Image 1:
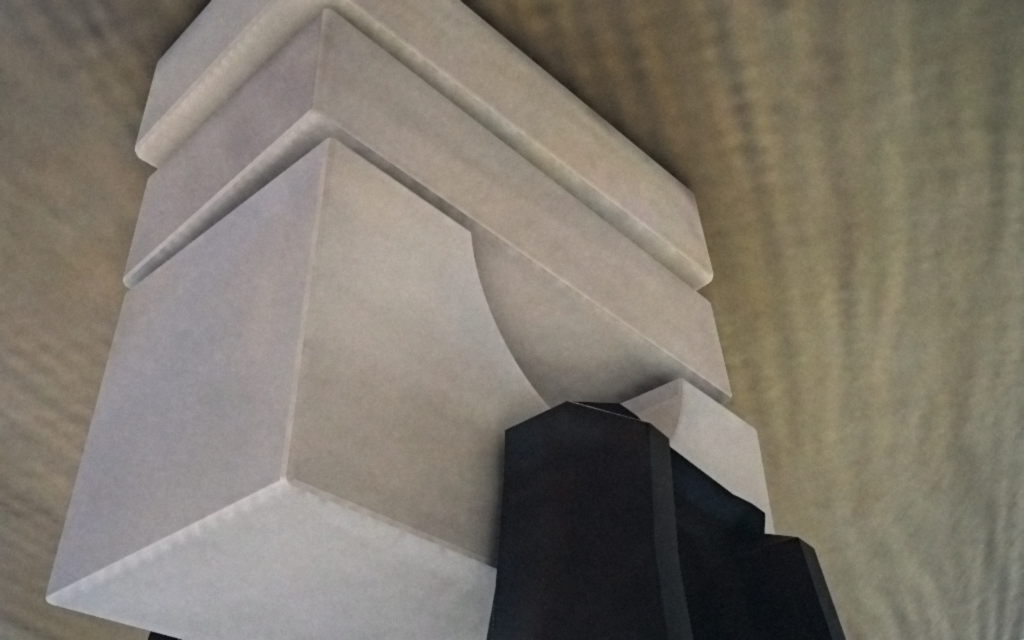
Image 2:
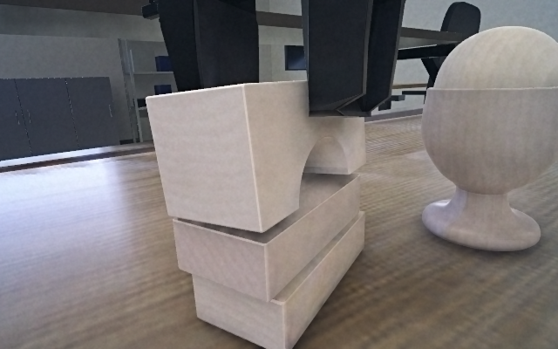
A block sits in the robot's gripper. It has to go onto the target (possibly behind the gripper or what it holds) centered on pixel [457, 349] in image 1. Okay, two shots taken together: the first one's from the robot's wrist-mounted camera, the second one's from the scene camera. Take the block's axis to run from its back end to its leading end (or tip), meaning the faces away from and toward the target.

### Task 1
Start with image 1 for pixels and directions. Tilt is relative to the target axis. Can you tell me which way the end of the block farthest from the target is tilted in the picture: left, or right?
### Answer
Left

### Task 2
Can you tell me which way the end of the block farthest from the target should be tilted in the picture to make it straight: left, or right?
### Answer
Right

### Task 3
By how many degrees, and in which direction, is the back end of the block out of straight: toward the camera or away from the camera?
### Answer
3°, away from the camera

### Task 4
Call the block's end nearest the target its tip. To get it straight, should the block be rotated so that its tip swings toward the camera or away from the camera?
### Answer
Away from the camera

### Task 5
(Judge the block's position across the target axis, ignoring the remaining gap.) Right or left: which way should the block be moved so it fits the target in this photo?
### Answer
left

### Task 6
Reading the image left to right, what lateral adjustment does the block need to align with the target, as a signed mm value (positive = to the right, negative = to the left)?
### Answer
-1.6 mm
